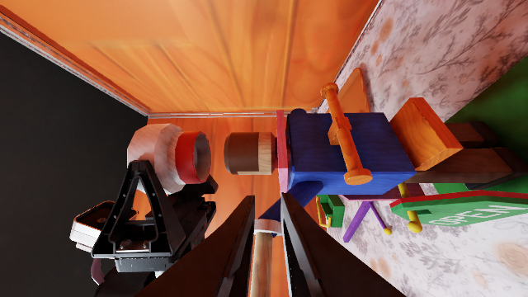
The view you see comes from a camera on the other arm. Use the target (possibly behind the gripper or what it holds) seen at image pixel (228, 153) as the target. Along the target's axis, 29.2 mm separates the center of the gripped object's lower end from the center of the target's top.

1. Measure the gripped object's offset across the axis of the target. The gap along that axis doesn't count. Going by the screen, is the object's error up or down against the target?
The error is down on the screen.
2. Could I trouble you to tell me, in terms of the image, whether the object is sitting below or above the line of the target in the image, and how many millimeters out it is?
Below, 3.9 mm
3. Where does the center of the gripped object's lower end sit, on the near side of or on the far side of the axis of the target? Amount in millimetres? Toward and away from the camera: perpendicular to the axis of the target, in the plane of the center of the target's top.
Can't tell exactly from this view: probably between 11.0 mm to the near side and 7.0 mm to the far side. I'd look again from closer, or from another side.
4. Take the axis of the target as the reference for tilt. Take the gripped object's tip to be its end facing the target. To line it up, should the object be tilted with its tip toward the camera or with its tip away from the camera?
Tilt it 2° with its tip toward the camera.
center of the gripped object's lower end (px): (203, 156)
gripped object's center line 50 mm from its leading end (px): (158, 159)
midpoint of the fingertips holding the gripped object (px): (166, 150)
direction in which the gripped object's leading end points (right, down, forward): [1.00, -0.05, 0.01]
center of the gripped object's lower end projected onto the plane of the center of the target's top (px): (229, 156)
